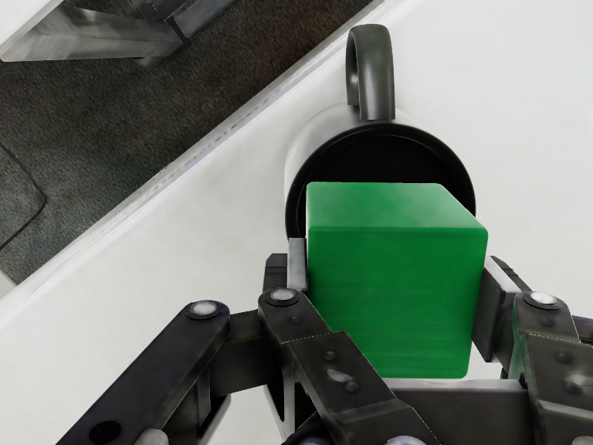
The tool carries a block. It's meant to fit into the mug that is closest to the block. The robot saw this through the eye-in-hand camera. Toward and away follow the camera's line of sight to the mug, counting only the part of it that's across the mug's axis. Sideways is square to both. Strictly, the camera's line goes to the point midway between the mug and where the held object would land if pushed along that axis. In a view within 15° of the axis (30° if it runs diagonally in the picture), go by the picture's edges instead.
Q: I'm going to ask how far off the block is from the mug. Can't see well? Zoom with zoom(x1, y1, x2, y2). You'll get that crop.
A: zoom(220, 30, 580, 390)
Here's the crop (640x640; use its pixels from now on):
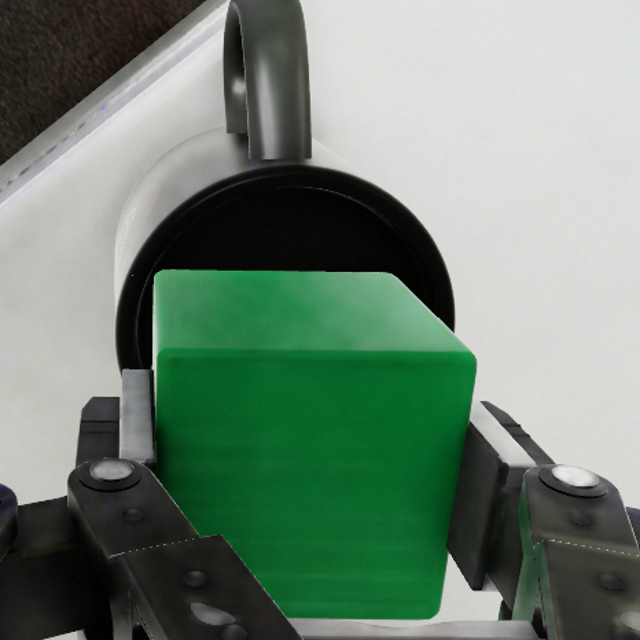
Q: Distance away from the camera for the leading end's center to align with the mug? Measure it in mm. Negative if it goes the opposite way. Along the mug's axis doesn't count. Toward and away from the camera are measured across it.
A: 7.0
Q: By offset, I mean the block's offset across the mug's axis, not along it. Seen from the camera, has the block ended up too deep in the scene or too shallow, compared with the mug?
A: Too shallow
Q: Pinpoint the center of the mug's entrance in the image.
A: (286,340)
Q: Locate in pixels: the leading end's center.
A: (267,380)
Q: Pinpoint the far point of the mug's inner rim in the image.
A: (340,465)
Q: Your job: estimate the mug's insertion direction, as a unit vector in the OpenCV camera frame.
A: [0.00, -0.33, 0.94]
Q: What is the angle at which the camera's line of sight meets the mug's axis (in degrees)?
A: 22
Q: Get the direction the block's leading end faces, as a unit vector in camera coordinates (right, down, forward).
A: [0.01, -0.34, 0.94]
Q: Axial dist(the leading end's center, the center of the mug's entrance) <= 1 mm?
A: no
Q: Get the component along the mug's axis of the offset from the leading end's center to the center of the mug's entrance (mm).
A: 34.6
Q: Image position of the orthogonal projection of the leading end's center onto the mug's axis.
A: (312,393)
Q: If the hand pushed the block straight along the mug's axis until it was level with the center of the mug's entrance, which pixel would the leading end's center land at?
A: (247,328)
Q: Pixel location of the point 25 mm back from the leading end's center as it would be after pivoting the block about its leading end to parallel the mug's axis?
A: (286,430)
